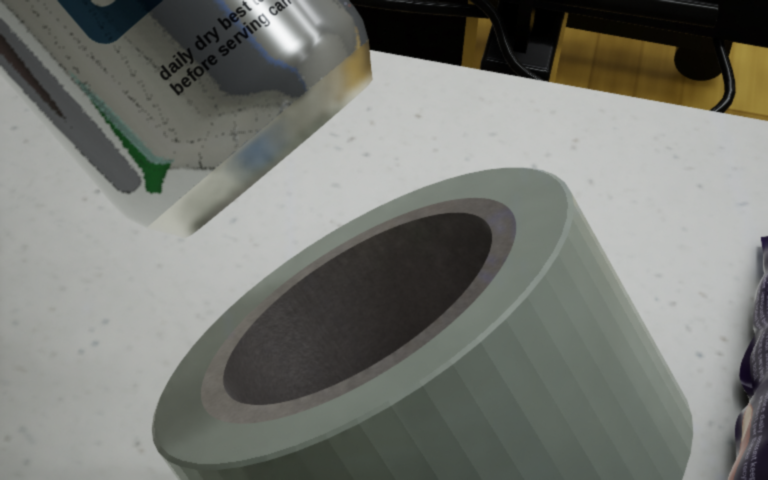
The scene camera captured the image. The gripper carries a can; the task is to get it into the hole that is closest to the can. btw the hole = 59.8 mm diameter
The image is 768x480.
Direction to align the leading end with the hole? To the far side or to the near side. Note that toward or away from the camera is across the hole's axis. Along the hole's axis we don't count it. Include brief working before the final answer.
Leading end at (279, 159), hole at (355, 303)
Gap along the axis ≈ 32.9 mm
Pushed straight in, it lands at (368, 300)
Its miss has a component of 4.9 px to the near side
Scale that way ≈ 1.87 px/mm
Offset = 4.9 / 1.87 = 2.6 mm
=> far side

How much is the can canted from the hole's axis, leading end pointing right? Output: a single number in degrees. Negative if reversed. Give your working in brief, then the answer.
Leading end at (279, 159)
30 mm back along its center line: (172, 33)
If it were straight, that would be at (191, 21)
The difference has a component of 23.0 px left
At about 5.57 px/mm, that's 23.0 / 5.57 = 4.1 mm
Its back end leans asin(4.1 / 30) = 8° that way, so its leading end points right
=> +8

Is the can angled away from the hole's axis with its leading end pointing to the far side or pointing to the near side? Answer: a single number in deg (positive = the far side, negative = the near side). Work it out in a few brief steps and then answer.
If it were straight, the can would be seen about 75° from end-on
It's seen about 89° from end-on
Its back end leans 89 - 75 = 14° to the far side, so its leading end points to the near side
=> -14

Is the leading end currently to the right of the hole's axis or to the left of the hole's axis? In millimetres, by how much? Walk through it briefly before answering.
Leading end at (279, 159), hole at (355, 303)
Gap along the axis ≈ 32.9 mm
Pushed straight in, it lands at (368, 300)
Its miss has a component of 13.2 px right
Scale that way ≈ 5.2 px/mm
Offset = 13.2 / 5.2 = 2.5 mm
=> right, 2.5 mm

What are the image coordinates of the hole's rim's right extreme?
(485, 220)

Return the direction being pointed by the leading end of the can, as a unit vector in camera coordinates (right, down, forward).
[0.64, 0.76, 0.10]

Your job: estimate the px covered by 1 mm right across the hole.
5.2
